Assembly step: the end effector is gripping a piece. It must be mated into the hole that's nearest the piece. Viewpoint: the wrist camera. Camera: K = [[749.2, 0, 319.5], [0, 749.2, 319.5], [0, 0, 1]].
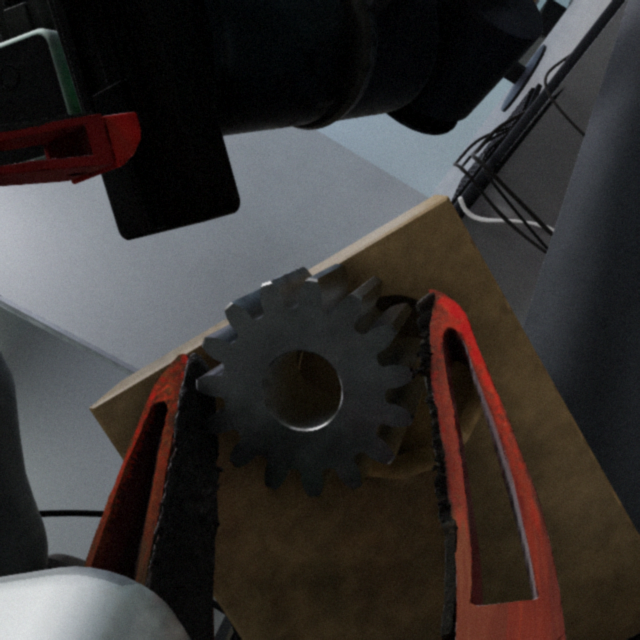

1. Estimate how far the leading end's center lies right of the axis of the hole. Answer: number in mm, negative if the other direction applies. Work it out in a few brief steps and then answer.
Leading end at x=330, y=360, hole at x=389, y=389
Gap along the axis ≈ 5.6 mm
Pushed straight in, it lands at x=331, y=354
Its miss has a component of 58.5 px left
Scale that way ≈ 4.42 px/mm
Offset = 58.5 / 4.42 = 13.2 mm
So: -13.2
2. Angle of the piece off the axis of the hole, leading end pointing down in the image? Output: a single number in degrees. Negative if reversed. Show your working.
Leading end at x=330, y=360
20 mm back along its center line: x=308, y=383
If it were straight, that would be at x=327, y=383
The difference has a component of 0.6 px down in the image
At about 5.03 px/mm, that's 0.6 / 5.03 = 0.1 mm
Its rear end leans asin(0.1 / 20) = 0° that way
So: 0
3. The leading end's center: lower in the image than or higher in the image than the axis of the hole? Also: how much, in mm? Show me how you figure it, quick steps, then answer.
Leading end at x=330, y=360, hole at x=389, y=389
Gap along the axis ≈ 5.6 mm
Pushed straight in, it lands at x=331, y=354
Its miss has a component of 33.8 px up in the image
Scale that way ≈ 4.29 px/mm
Offset = 33.8 / 4.29 = 7.9 mm
So: Higher, 7.9 mm
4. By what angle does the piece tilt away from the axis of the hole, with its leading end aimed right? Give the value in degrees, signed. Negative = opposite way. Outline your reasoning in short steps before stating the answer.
Leading end at x=330, y=360
20 mm back along its center line: x=308, y=383
If it were straight, that would be at x=327, y=383
The difference has a component of 19.0 px left
At about 5.18 px/mm, that's 19.0 / 5.18 = 3.7 mm
Its rear end leans asin(3.7 / 20) = 11° that way, so its leading end points right
So: 11
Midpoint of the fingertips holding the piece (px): x=307, y=324
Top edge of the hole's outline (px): x=391, y=294
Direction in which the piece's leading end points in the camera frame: [0.23, -0.18, 0.96]
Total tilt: 11 deg
